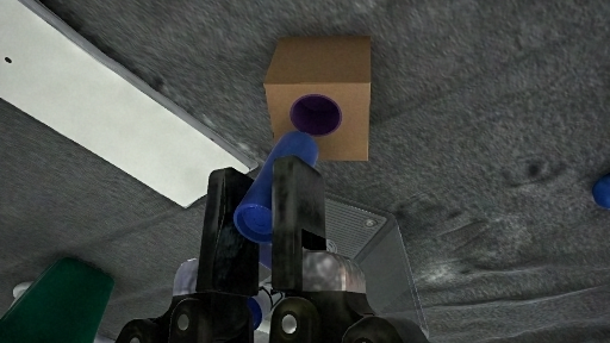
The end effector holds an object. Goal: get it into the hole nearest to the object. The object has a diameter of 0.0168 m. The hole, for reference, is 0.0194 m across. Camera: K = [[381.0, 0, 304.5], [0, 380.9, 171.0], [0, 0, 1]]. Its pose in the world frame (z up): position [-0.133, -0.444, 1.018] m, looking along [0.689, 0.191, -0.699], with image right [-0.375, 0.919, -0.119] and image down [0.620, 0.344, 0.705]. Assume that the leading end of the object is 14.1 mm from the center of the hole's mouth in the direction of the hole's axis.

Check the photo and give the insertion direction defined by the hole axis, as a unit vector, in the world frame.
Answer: [0.00, 0.00, -1.00]

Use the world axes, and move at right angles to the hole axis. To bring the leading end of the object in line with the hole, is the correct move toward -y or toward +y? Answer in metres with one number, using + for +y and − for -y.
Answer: 0.0027

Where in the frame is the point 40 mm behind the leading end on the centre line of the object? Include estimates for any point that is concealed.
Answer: [263, 215]

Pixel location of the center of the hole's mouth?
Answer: [315, 116]

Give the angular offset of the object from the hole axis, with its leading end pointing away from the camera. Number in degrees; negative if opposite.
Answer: 9

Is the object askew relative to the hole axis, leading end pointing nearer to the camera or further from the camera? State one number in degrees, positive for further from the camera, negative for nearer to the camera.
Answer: 9

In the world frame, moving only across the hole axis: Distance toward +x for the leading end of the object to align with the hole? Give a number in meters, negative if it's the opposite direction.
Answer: -0.0078

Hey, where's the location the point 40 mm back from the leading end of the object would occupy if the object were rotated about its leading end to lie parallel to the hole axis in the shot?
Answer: [281, 233]

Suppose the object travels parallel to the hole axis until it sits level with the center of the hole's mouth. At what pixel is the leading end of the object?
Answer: [302, 127]

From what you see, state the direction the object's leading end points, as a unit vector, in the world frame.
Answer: [0.11, 0.20, -0.97]

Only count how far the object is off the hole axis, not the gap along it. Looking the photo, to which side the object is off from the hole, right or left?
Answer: Left

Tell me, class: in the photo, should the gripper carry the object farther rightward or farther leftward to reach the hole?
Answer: It should carry it farther rightward.

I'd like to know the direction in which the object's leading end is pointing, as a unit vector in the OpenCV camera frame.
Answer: [0.26, -0.55, 0.80]

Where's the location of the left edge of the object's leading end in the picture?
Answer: [278, 144]

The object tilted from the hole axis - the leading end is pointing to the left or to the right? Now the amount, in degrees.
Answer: Right, 9 degrees

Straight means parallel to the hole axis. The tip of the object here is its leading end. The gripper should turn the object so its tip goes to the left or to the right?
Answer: So the tip goes to the left.

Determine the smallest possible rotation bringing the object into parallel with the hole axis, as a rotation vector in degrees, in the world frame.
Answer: [-11, 7, 0]

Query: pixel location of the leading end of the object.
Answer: [298, 149]

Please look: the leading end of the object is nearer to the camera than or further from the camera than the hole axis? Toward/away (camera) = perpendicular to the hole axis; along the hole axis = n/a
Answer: Further
